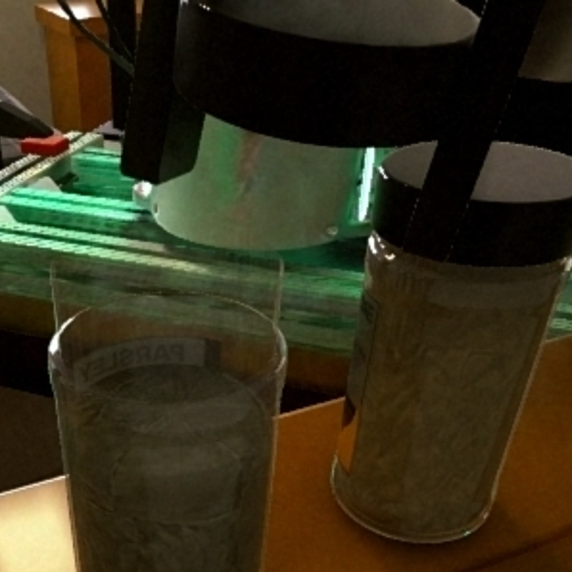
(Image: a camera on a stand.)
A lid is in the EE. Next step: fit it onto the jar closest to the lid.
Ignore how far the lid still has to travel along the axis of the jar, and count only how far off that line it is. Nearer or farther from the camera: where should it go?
nearer
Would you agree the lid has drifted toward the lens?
No
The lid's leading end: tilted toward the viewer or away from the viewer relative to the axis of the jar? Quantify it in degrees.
6 degrees away
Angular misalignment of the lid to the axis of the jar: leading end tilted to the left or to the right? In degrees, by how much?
6 degrees left
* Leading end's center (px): (312, 92)
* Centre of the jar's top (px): (167, 338)
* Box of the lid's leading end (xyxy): [172, 47, 455, 149]
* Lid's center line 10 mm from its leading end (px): (327, 20)
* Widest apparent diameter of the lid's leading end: 285 px
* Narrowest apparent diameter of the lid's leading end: 94 px
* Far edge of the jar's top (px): (176, 287)
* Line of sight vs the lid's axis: 73 degrees
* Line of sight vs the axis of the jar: 62 degrees
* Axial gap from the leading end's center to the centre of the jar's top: 39 mm
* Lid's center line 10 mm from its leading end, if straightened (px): (319, 18)
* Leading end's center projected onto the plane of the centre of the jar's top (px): (290, 317)
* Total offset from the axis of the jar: 25 mm
